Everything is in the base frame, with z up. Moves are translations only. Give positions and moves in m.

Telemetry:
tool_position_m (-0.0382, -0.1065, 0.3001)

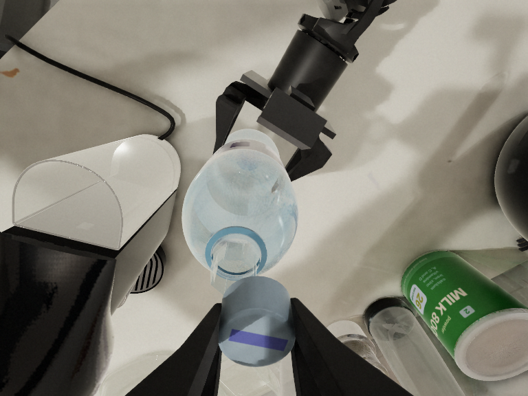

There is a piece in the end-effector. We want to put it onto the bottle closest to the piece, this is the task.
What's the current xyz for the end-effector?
(-0.0382, -0.1065, 0.3001)

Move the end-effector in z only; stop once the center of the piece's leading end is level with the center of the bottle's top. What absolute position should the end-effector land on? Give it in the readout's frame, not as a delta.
(-0.0382, -0.1065, 0.2849)

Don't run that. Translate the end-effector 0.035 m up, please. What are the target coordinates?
(-0.0382, -0.1065, 0.3351)
